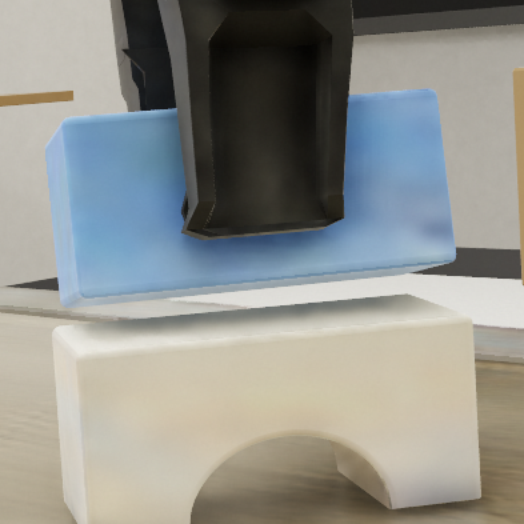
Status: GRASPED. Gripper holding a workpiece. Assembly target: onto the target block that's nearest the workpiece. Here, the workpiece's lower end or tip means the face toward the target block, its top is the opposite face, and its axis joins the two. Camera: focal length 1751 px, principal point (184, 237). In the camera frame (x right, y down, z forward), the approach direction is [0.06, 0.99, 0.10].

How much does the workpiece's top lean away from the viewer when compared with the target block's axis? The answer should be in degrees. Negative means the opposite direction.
10

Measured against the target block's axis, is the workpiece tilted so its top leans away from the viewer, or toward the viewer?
Away

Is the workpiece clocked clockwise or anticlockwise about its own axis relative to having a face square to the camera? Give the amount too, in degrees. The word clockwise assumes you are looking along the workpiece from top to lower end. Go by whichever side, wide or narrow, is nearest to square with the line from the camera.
13° anticlockwise

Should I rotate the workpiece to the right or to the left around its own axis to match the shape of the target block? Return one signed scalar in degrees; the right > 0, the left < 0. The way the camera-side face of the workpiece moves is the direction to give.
0

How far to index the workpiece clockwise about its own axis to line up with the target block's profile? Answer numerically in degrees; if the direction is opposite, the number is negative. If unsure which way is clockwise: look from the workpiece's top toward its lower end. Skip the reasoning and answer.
0

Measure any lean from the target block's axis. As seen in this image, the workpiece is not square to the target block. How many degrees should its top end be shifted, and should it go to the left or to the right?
3 degrees, to the right

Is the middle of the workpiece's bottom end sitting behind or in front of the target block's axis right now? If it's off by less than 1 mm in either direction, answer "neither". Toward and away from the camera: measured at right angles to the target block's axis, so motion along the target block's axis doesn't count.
Behind

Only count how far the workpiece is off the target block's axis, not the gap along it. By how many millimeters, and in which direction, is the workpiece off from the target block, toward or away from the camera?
7.7 mm away from the camera

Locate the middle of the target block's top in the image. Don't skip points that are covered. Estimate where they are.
(256, 320)

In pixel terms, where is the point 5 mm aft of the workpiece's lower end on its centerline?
(250, 255)

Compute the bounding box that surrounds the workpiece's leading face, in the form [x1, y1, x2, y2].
[60, 261, 460, 309]

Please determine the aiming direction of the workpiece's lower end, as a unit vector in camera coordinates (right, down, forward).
[0.11, 0.99, -0.08]

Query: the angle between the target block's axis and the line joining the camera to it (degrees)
81

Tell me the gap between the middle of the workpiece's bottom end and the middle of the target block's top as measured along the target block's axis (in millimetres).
4.4

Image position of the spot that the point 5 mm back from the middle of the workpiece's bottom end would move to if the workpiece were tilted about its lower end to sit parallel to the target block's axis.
(252, 255)

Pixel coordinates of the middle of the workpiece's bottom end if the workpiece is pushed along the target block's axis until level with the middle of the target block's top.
(256, 313)
